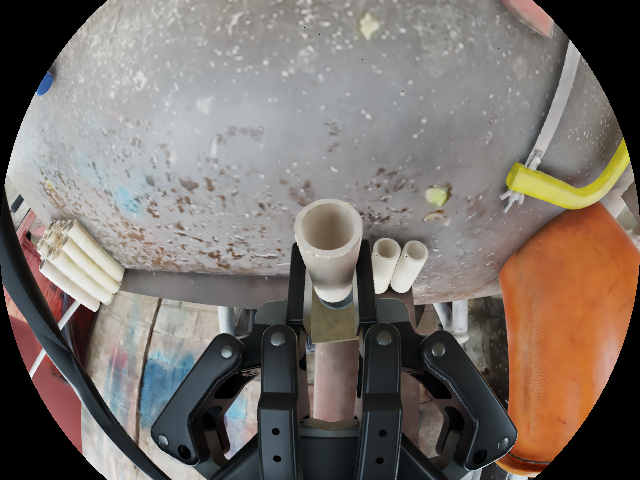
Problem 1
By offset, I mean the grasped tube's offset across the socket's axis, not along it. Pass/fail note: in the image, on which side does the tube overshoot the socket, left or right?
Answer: Left
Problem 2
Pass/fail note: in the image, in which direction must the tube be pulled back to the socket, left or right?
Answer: Right
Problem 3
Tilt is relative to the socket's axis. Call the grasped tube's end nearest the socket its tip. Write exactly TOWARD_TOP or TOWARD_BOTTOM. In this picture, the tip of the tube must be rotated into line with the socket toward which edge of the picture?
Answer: TOWARD_TOP
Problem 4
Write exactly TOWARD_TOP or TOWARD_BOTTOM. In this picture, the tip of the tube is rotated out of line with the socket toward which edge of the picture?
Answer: TOWARD_BOTTOM
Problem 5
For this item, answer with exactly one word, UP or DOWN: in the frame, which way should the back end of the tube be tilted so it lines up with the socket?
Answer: DOWN
